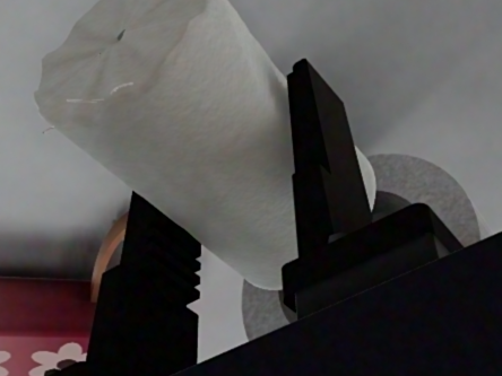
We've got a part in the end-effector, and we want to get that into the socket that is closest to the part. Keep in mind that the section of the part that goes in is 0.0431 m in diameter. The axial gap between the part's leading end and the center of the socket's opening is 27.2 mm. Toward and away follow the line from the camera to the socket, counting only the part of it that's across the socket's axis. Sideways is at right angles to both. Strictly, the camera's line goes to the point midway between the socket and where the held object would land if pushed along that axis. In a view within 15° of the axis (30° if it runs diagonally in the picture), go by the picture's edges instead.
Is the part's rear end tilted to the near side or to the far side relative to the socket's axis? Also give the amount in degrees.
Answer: 6° to the far side
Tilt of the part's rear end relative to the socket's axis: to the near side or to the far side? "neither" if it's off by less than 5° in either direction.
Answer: far side
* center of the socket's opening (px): [351, 264]
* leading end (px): [303, 216]
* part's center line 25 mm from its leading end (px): [243, 159]
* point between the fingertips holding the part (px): [238, 130]
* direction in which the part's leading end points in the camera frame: [0.55, 0.55, 0.63]
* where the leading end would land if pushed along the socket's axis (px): [352, 263]
